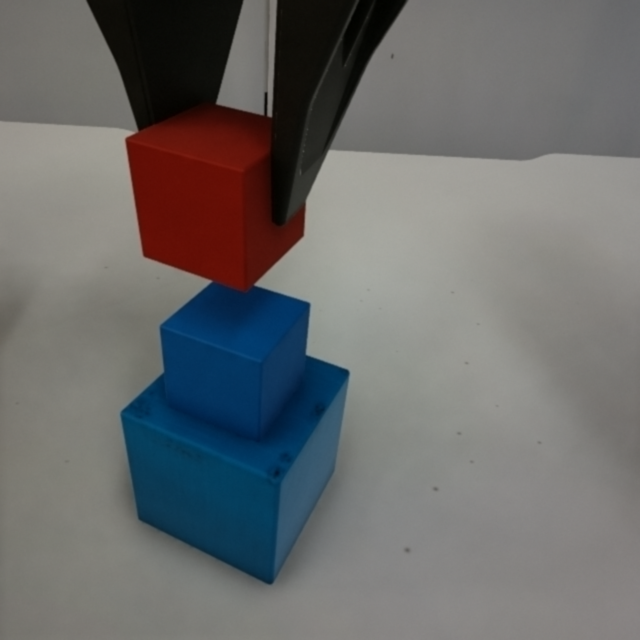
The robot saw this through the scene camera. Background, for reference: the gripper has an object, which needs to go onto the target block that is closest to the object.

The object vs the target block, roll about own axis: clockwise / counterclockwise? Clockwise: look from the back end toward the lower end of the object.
Clockwise
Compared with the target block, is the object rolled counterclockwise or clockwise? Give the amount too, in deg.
Clockwise, 2°
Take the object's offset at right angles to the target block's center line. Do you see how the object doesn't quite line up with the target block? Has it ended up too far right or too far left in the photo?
It's ended up too far left.
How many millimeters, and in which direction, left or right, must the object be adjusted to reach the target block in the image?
3 mm, right
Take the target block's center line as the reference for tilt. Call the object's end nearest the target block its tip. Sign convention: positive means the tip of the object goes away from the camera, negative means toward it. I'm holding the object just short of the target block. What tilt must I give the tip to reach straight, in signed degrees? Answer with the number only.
-4
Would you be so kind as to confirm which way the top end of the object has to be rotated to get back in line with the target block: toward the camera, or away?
Away
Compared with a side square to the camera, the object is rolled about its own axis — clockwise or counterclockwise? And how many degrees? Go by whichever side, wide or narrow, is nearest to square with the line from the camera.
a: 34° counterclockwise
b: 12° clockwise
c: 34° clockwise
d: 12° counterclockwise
c
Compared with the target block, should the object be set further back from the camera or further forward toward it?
Further forward
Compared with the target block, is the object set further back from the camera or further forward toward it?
Further back
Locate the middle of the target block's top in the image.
[238, 312]
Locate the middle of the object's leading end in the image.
[227, 246]
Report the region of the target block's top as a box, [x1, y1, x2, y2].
[157, 273, 312, 361]
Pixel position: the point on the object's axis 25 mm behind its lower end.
[223, 148]
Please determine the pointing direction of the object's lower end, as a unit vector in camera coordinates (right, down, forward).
[-0.07, 0.78, 0.62]
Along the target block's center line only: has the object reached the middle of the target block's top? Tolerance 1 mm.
No
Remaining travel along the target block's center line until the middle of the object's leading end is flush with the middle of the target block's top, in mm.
18 mm
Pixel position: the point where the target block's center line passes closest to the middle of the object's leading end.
[238, 250]
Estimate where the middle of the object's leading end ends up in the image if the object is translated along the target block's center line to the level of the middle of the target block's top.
[228, 308]
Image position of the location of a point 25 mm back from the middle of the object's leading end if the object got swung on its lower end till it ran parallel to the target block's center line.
[225, 145]
